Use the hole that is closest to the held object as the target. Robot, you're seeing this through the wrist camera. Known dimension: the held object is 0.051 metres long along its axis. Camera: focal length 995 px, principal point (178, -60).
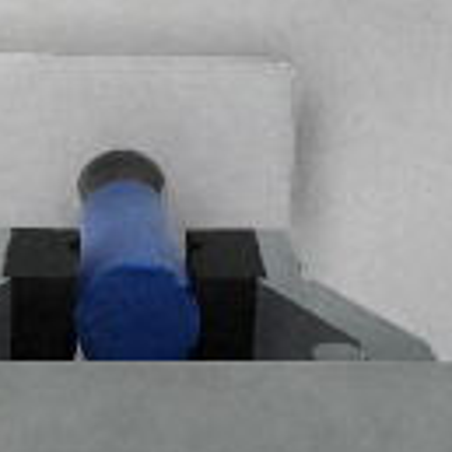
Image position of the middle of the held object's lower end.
(124, 223)
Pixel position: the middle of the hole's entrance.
(120, 196)
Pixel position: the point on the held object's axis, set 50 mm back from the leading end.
(136, 323)
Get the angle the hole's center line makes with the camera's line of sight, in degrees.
12°
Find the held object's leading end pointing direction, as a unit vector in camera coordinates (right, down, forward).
[-0.09, 0.03, 1.00]
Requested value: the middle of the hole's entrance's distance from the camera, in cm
18.7 cm
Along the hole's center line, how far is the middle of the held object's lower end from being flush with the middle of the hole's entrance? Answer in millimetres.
Hard to tell from nearly end-on: about 0 to 13 mm. A side view would help.
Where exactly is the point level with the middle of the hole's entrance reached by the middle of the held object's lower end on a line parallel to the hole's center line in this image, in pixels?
(123, 219)
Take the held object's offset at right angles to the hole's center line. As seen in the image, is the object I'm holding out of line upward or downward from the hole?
downward
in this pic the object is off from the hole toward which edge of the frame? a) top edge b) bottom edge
b
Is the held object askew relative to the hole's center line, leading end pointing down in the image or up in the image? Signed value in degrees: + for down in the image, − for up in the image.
-1
